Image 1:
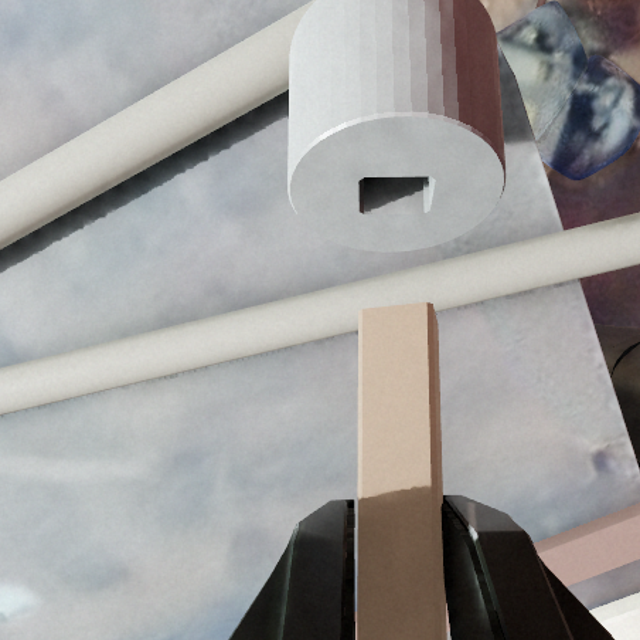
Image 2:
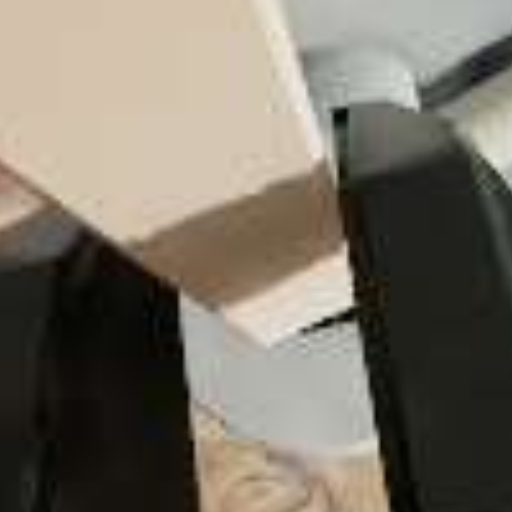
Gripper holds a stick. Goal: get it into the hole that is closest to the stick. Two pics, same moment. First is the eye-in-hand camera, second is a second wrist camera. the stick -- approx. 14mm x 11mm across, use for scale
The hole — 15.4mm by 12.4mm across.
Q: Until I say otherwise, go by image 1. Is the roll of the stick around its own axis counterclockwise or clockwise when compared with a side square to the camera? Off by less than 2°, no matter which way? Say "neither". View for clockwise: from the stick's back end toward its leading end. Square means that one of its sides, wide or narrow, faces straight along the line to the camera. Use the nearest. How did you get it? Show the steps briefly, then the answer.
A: Across its leading end, its midline runs from (363, 321) to (435, 314)
Square to the camera, that would run from (362, 319) to (435, 317)
So it's rolled about 10° counterclockwise
Answer: Counterclockwise
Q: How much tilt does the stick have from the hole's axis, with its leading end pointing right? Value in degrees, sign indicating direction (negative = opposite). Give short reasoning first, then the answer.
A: Leading end at (399, 318)
50 mm back along its center line: (402, 585)
If it were straight, that would be at (406, 585)
The difference has a component of 3.6 px left
At about 5.73 px/mm, that's 3.6 / 5.73 = 0.6 mm
Its back end leans asin(0.6 / 50) = 1° that way, so its leading end points right
Answer: +1
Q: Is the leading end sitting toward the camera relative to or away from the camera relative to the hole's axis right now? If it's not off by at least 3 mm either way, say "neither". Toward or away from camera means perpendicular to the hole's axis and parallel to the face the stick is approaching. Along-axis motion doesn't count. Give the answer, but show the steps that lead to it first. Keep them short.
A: Leading end at (399, 318), hole at (395, 196)
Gap along the axis ≈ 28.8 mm
Pushed straight in, it lands at (395, 183)
Its miss has a component of 12.5 px toward the camera
Scale that way ≈ 3.08 px/mm
Offset = 12.5 / 3.08 = 4.1 mm
Answer: Toward
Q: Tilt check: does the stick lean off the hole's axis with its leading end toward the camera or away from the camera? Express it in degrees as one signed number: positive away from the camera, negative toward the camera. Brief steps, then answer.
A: If it were straight, the stick would be seen about 66° from end-on
It's seen about 65° from end-on
Its back end leans 66 - 65 = 1° toward the camera, so its leading end points away from the camera
Answer: +1
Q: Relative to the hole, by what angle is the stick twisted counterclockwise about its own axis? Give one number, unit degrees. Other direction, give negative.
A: +13
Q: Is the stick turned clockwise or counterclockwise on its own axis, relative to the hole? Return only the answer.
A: Counterclockwise
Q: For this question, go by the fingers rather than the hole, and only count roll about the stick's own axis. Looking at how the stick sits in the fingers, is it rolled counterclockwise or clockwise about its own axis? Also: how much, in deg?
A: Counterclockwise, 14°
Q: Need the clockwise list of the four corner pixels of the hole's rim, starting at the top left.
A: (358, 177), (436, 176), (429, 213), (359, 214)
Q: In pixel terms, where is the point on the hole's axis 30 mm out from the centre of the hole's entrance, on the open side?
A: (399, 332)
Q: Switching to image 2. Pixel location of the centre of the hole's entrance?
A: (312, 284)
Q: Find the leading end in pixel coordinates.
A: (294, 279)
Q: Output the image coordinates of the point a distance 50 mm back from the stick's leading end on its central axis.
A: (224, 181)
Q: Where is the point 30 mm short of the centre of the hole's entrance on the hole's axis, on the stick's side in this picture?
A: (284, 243)
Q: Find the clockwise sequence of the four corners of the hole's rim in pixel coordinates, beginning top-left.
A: (249, 253), (357, 229), (376, 317), (265, 340)
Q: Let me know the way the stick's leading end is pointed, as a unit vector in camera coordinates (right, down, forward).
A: [0.09, 0.24, 0.97]
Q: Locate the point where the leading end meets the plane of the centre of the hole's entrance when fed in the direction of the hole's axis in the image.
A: (319, 313)
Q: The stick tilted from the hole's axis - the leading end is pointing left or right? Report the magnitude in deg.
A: Left, 1°
